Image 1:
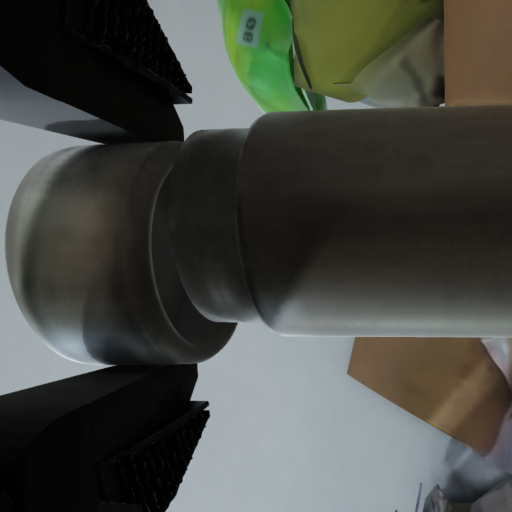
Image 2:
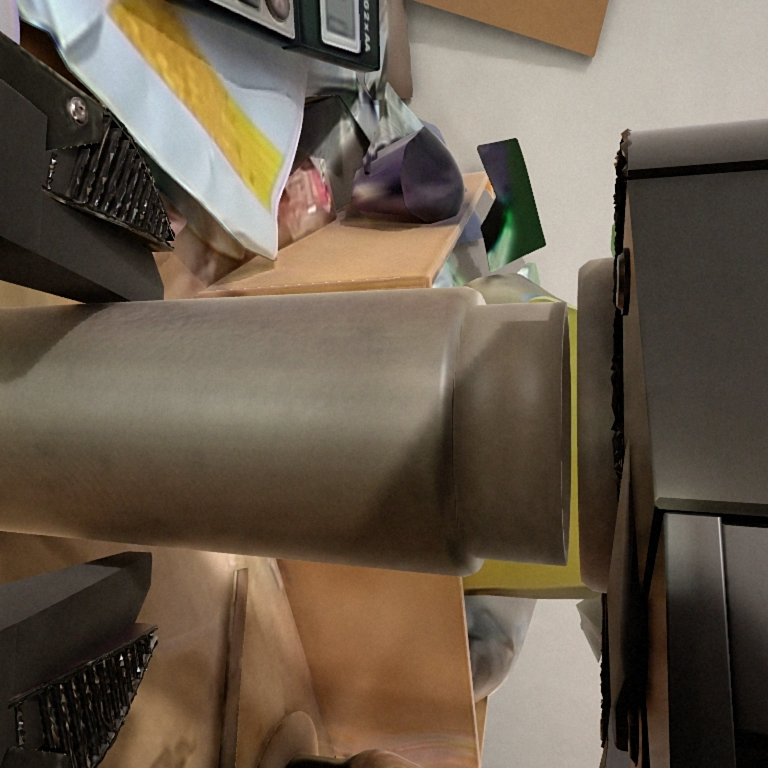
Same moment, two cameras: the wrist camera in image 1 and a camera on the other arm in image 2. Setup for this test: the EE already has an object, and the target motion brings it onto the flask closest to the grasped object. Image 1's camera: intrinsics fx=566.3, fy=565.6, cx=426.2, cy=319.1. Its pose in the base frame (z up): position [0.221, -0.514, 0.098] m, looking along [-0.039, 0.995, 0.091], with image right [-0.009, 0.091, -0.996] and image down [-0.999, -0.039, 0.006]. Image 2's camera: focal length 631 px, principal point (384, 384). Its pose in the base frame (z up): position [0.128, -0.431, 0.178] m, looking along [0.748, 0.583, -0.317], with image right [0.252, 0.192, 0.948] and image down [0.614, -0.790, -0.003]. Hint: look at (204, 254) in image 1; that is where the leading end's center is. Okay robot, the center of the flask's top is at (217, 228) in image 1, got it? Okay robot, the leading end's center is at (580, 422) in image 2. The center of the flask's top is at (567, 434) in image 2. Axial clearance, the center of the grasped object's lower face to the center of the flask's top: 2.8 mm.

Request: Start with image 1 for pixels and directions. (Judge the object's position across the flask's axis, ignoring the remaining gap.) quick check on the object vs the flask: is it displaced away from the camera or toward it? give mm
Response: toward the camera, 2.9 mm

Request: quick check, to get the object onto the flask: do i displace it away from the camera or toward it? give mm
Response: away from the camera, 2.9 mm
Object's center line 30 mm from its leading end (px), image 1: (105, 256)
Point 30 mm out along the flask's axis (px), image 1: (118, 230)
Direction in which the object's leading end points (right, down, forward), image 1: [1.00, -0.01, -0.10]
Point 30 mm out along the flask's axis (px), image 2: (731, 438)
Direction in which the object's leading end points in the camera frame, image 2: [-0.95, 0.01, 0.32]
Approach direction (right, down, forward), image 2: [-0.95, 0.00, 0.32]
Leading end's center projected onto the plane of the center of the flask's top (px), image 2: (565, 422)
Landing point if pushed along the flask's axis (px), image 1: (214, 254)

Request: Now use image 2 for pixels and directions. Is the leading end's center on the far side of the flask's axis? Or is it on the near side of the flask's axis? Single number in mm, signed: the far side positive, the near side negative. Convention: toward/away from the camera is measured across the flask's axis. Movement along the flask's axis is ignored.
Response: -7.4

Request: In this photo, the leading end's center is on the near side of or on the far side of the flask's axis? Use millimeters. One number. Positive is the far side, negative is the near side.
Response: -7.4

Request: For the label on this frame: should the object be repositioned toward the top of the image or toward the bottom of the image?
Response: Bottom

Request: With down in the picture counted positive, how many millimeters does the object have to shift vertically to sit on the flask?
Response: 2.5 mm
